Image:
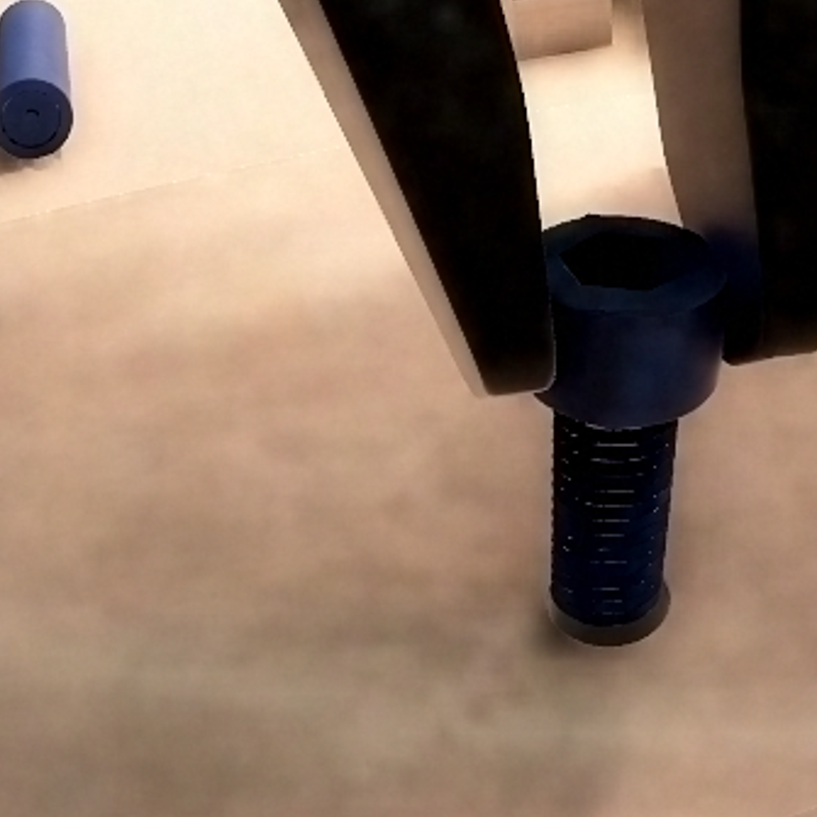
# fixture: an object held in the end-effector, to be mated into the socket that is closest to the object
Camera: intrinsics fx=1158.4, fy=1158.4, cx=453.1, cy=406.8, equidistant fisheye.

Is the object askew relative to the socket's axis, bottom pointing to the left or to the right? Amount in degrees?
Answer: 2° left
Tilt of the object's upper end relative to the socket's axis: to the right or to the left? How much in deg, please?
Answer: 2° right
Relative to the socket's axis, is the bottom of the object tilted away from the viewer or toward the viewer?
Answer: Toward
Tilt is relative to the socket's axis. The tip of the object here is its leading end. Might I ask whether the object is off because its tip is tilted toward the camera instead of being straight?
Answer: Yes
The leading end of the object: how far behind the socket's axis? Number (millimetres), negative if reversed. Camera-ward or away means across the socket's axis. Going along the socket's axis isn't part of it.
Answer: -0.1
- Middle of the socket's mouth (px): [608, 597]
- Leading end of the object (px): [605, 591]
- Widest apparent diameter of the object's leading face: 110 px
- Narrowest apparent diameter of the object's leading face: 77 px
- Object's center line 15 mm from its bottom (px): [617, 431]
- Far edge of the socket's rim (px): [609, 553]
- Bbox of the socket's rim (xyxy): [548, 554, 668, 645]
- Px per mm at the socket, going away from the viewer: 10.1
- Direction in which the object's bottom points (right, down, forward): [0.03, 0.81, 0.59]
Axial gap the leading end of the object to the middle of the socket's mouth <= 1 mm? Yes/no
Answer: Yes
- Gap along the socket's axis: 0.9 mm
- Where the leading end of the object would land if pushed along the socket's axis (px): [605, 599]
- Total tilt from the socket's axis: 4°
